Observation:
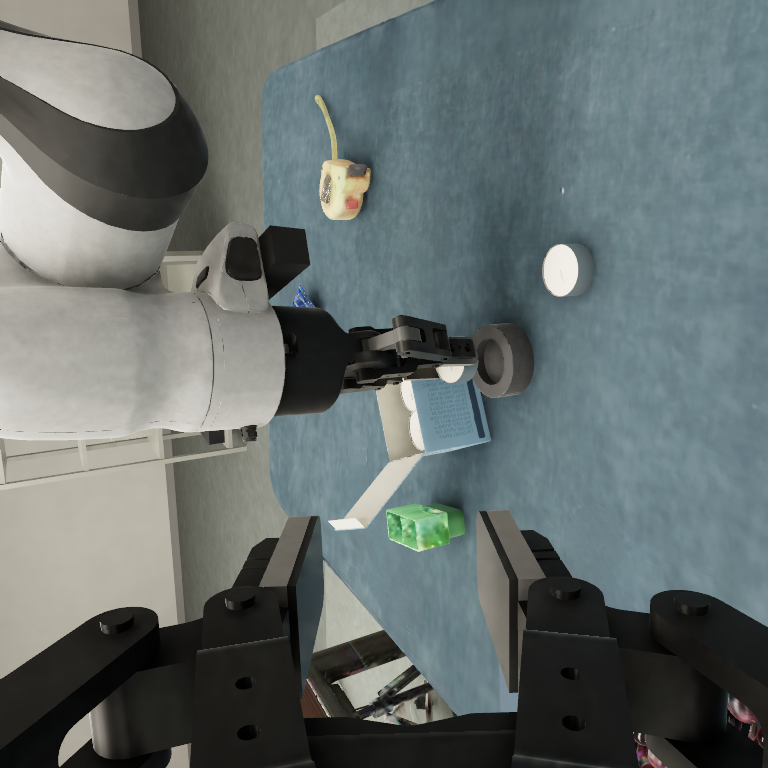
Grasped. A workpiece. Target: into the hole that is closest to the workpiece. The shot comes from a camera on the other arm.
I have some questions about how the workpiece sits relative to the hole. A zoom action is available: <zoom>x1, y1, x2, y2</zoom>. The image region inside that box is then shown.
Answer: <zoom>420, 300, 530, 410</zoom>
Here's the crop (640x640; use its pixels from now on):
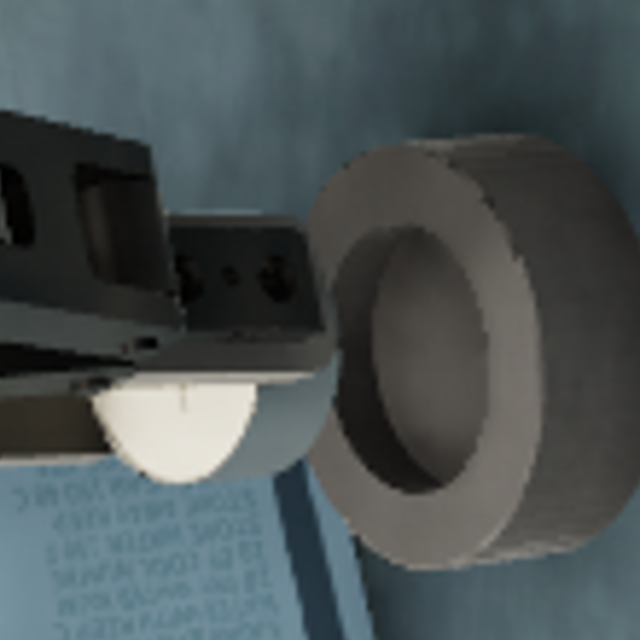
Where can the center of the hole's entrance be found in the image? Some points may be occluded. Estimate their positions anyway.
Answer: (404, 358)
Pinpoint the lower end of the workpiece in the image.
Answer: (249, 343)
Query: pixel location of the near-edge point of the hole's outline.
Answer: (488, 349)
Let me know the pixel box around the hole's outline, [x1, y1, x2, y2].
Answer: [324, 222, 490, 494]
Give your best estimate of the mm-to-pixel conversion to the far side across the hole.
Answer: 4.1
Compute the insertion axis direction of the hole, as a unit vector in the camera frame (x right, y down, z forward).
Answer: [0.88, -0.11, 0.46]
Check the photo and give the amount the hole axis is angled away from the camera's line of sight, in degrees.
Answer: 54
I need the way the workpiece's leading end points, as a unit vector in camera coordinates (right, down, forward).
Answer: [0.81, -0.07, 0.58]
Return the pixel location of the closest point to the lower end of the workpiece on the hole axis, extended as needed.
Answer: (246, 377)
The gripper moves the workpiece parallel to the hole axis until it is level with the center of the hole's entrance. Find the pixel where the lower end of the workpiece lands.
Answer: (408, 325)
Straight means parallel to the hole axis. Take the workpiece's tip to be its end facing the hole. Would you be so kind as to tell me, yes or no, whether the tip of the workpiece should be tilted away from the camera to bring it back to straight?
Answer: No
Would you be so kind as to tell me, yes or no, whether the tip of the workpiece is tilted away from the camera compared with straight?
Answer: Yes
